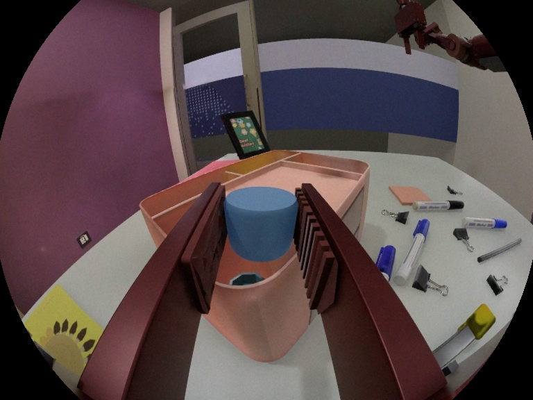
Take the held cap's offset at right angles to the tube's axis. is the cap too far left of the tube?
no

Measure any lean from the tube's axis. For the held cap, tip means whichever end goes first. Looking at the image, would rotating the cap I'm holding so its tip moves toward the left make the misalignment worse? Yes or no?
Yes

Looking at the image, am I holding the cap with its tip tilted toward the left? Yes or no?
Yes

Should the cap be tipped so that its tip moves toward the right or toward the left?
Its tip should move toward the right.

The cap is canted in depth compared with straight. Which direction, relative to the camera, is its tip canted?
Toward the camera

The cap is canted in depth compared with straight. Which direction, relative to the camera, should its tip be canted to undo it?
Away from the camera
